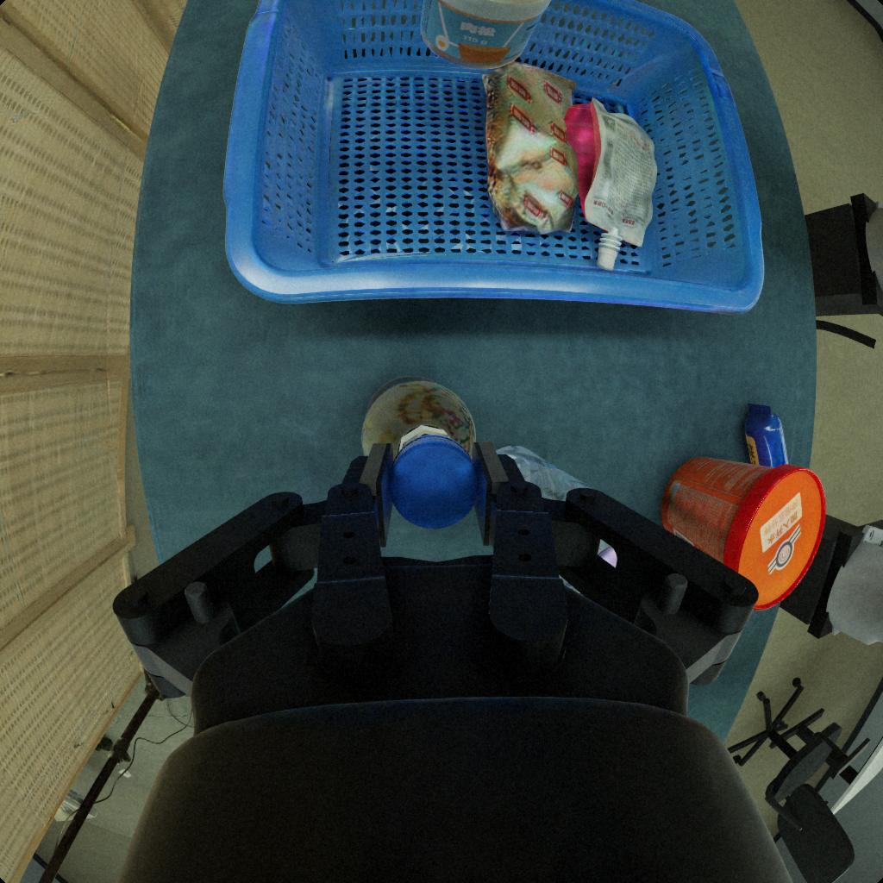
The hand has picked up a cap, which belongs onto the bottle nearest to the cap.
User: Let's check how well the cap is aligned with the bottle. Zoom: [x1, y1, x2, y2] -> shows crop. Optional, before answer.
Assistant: [340, 370, 480, 510]
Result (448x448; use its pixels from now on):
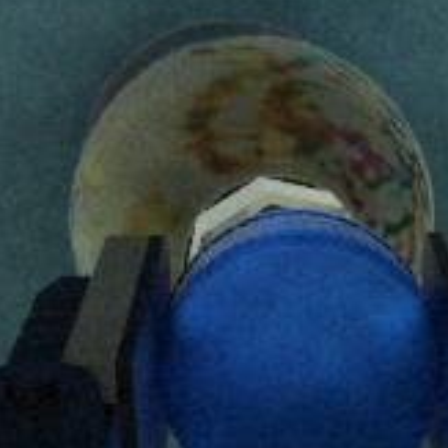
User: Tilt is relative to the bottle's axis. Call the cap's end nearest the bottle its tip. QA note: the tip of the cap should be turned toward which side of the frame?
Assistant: Left
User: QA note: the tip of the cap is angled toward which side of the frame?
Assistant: Right
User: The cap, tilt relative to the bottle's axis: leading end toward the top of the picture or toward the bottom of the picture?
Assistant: down
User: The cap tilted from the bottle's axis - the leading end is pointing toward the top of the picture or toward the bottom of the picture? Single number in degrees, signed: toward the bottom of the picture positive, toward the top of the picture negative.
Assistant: +3
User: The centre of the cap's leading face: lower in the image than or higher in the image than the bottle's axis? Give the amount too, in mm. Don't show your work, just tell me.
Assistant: lower, 2.9 mm
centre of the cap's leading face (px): [297, 341]
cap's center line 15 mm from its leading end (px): [300, 369]
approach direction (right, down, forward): [-0.12, -0.16, 0.98]
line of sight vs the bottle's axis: 13°
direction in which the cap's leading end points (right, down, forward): [-0.04, -0.12, 0.99]
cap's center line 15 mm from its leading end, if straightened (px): [312, 376]
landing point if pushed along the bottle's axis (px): [285, 315]
